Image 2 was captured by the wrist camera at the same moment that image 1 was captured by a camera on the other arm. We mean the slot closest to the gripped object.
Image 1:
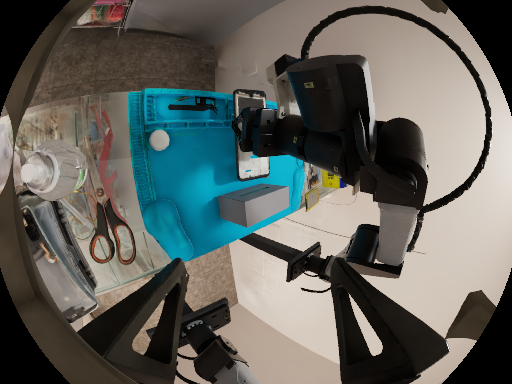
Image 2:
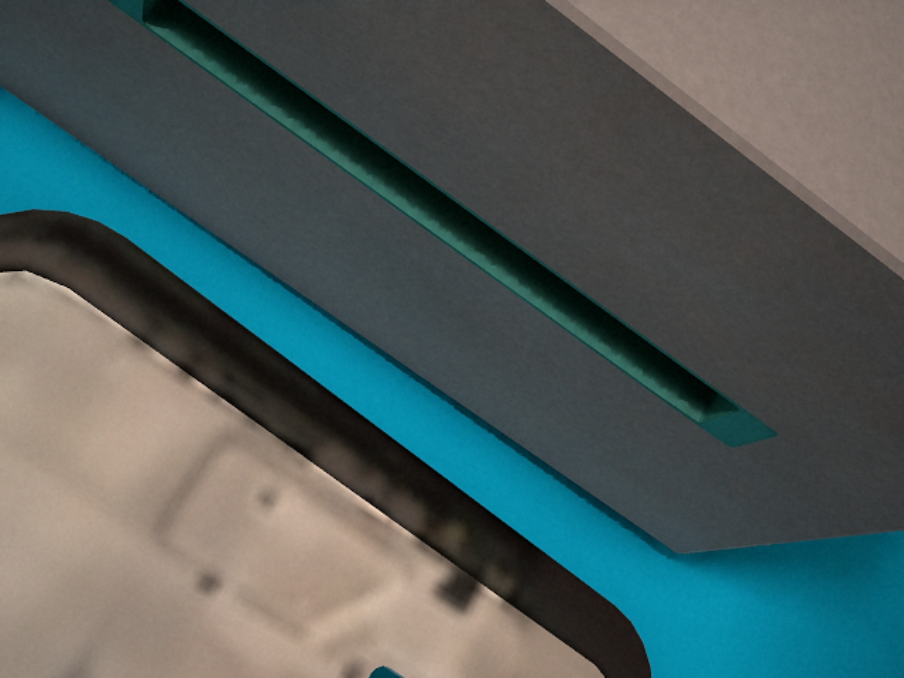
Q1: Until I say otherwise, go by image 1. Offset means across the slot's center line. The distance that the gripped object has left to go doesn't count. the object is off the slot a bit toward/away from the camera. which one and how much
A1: toward, 7.7 mm
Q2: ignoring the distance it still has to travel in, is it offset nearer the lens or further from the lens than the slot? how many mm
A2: nearer the lens, 7.7 mm
